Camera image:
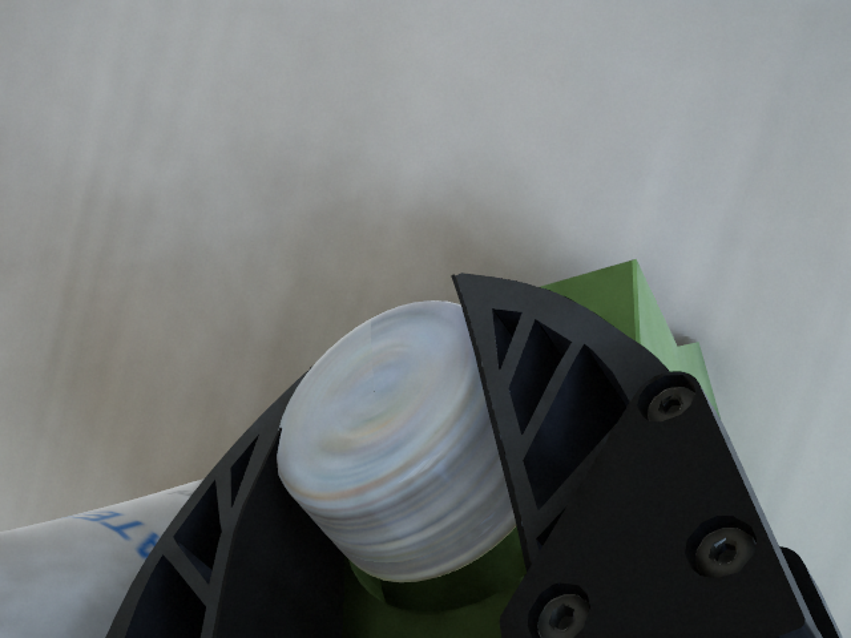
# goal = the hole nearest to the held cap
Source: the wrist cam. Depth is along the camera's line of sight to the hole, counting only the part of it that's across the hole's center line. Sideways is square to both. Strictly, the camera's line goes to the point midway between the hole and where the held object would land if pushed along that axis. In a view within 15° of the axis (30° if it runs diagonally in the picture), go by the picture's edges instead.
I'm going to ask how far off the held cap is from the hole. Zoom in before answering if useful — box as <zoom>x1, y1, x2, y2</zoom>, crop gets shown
<zoom>280, 218, 700, 638</zoom>
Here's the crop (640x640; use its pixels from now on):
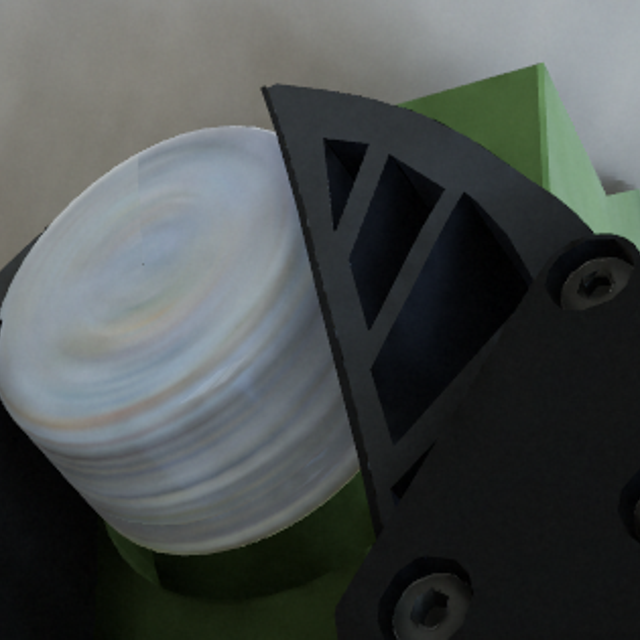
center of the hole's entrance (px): (273, 416)
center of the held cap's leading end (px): (251, 384)
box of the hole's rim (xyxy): [99, 260, 464, 600]
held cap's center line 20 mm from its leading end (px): (147, 268)
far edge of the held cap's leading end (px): (181, 292)
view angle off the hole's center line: 45°
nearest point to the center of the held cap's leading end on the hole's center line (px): (240, 372)
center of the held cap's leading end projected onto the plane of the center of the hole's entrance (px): (285, 427)
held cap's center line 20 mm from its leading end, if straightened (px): (160, 265)
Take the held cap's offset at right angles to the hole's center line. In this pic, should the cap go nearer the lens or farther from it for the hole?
Farther
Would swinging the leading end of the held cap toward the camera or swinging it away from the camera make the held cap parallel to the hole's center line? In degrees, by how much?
away, 3°
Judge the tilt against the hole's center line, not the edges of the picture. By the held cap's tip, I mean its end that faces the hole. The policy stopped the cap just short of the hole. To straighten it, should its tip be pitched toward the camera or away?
Its tip should be pitched away from the camera.
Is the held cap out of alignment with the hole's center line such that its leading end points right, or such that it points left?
right
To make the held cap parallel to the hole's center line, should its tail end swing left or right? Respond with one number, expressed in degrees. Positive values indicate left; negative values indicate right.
-4
